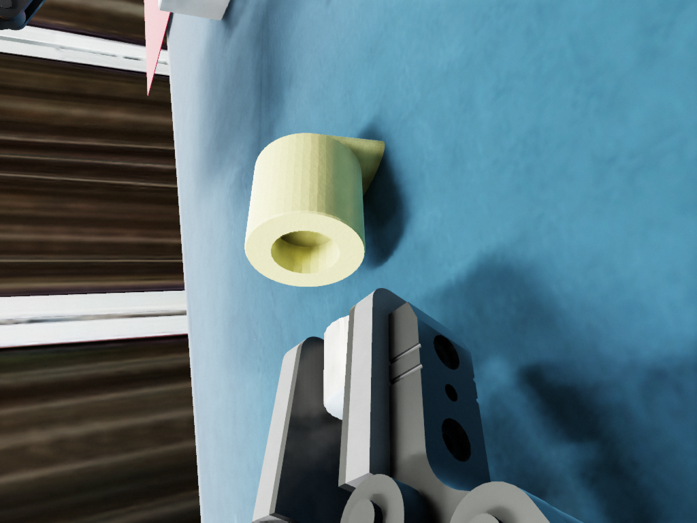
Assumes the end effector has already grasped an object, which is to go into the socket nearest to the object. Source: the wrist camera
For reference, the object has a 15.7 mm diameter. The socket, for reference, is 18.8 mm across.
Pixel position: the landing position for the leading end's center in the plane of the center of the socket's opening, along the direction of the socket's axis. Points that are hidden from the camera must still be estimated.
(356, 219)
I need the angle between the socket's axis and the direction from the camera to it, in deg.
52
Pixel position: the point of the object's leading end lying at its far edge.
(359, 355)
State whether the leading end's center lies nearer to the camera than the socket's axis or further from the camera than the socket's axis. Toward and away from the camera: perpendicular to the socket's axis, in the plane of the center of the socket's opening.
nearer
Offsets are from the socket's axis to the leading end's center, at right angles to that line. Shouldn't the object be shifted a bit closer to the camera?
No
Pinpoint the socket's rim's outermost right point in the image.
(339, 253)
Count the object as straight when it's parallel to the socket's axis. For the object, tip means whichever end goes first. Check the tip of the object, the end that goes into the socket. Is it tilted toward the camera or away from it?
Away from it
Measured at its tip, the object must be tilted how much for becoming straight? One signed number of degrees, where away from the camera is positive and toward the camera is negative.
-6°
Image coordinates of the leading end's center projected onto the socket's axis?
(301, 364)
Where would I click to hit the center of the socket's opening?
(305, 253)
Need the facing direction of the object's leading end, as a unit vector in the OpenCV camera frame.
[-0.03, -0.73, 0.68]
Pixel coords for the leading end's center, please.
(360, 335)
